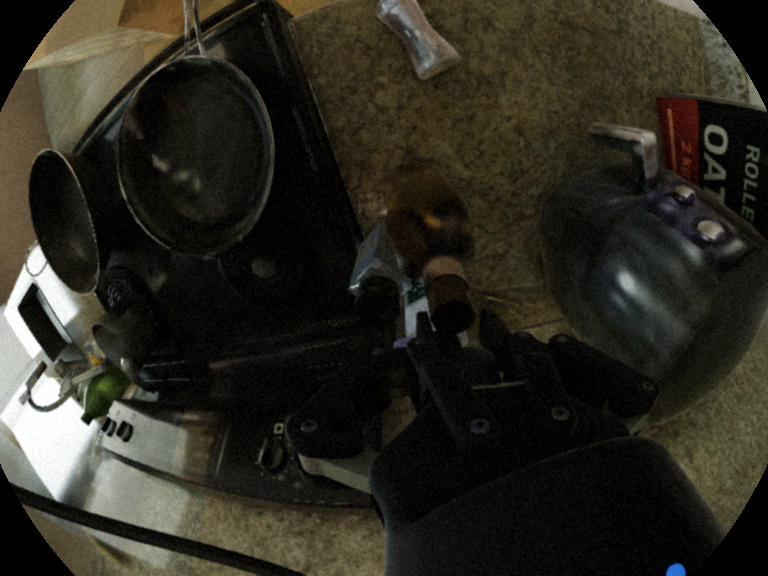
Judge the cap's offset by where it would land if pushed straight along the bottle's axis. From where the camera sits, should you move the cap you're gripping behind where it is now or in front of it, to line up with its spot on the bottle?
In front
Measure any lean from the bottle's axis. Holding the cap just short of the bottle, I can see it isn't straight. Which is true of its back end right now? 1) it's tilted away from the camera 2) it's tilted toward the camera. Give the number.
1
